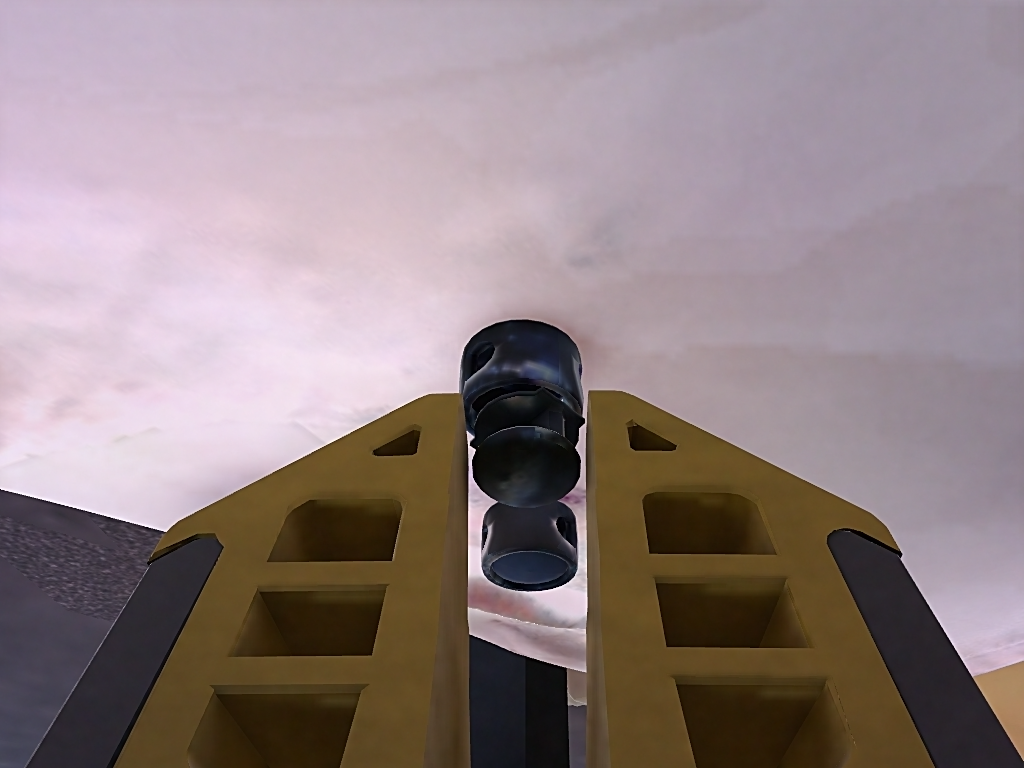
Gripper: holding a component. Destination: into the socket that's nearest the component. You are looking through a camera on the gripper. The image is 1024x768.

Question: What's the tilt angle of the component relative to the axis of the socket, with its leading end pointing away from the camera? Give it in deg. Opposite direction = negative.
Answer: +9.8
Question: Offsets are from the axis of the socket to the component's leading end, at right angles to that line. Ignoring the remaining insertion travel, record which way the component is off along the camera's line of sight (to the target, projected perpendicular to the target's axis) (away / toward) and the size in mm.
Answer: Toward, 2.3 mm
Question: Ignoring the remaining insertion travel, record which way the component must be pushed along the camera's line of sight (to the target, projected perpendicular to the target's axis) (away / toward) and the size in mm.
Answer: Away, 2.3 mm
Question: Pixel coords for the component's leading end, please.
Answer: (526, 428)
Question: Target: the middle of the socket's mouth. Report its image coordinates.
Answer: (520, 417)
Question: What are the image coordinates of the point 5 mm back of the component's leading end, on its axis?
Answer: (526, 457)
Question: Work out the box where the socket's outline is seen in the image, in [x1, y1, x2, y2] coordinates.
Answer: [469, 385, 572, 446]
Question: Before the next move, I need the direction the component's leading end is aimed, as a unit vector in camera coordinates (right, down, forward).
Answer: [0.02, -0.66, 0.75]
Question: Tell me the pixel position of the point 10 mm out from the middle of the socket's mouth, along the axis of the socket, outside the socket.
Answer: (520, 482)
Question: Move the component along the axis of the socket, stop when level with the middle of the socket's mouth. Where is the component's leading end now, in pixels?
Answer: (526, 406)
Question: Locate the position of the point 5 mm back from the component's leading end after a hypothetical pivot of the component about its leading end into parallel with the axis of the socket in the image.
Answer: (526, 462)
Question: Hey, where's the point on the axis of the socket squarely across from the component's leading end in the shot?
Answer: (520, 439)
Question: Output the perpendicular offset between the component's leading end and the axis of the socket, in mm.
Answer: 2.4 mm
